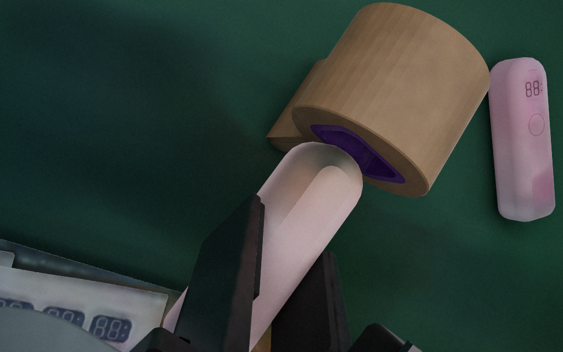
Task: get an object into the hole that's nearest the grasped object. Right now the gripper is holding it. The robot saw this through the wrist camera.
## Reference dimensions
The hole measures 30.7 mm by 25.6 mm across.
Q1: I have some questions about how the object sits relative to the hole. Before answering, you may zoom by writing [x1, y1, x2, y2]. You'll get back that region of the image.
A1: [230, 60, 460, 290]
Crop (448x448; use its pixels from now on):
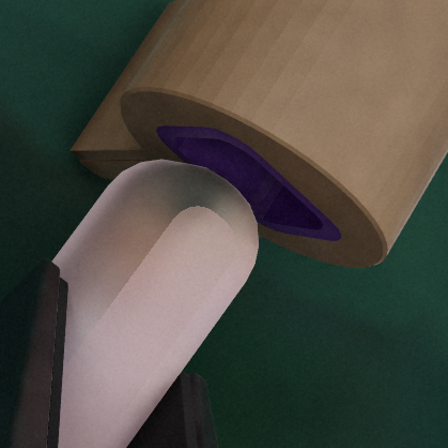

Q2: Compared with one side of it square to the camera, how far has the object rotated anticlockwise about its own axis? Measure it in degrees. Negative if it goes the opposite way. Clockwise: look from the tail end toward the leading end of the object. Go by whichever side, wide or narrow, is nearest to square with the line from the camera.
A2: -23

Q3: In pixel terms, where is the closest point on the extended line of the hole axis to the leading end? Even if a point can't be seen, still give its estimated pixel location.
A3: [239, 195]

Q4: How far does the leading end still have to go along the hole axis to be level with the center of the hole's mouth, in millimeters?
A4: 3.0 mm

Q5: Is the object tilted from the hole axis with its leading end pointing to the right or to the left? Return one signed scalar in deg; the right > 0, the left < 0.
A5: 4

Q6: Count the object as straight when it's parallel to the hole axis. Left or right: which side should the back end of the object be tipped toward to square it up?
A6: Right

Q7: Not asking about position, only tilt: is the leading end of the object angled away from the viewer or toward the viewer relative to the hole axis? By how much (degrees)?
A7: 5° toward

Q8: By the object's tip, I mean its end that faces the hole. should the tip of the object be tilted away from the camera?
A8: yes

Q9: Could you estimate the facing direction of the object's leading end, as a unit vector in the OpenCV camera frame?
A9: [0.59, -0.80, 0.11]

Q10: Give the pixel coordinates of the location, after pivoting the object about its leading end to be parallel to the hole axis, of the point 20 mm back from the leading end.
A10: [162, 262]

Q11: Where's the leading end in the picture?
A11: [215, 179]

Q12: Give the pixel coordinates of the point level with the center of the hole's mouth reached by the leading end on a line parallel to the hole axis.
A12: [222, 167]

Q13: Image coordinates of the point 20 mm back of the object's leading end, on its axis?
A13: [156, 260]

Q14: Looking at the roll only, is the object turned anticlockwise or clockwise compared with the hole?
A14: anticlockwise

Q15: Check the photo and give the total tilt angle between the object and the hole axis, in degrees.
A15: 6
